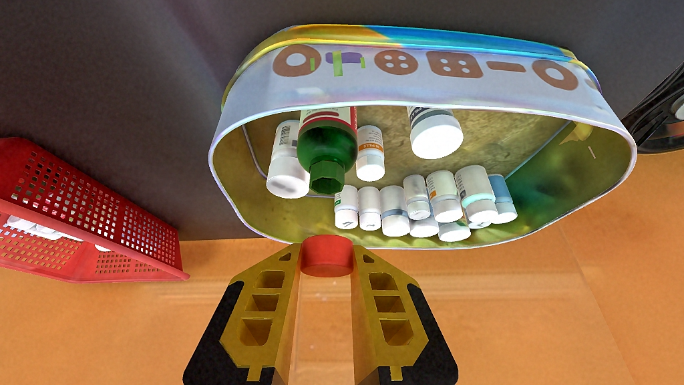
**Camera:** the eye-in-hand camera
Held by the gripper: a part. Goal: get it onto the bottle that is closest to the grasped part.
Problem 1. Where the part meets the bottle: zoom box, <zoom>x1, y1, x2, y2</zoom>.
<zoom>250, 160, 410, 320</zoom>
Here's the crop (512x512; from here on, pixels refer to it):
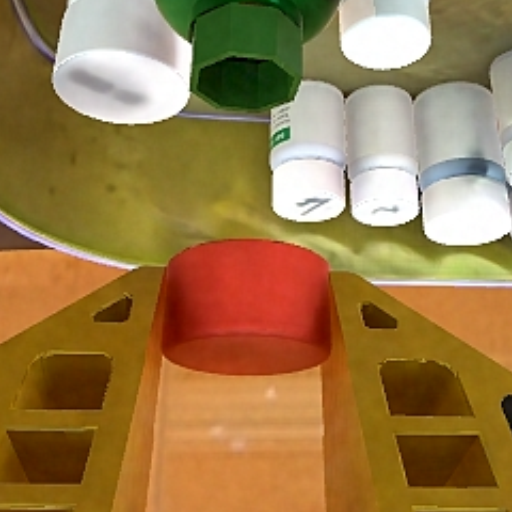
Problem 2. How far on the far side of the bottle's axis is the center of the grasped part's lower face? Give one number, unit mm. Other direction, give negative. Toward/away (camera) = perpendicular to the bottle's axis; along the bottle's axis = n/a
0.1
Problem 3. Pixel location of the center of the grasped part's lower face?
(249, 268)
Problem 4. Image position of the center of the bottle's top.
(245, 84)
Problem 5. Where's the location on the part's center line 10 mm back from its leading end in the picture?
(247, 328)
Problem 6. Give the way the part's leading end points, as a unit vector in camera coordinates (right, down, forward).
[0.00, -0.85, 0.52]
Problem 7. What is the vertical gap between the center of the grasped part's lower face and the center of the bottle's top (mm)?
36.5 mm
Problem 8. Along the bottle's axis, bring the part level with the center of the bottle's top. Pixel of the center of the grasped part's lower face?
(254, 85)
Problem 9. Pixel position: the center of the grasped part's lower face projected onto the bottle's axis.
(238, 268)
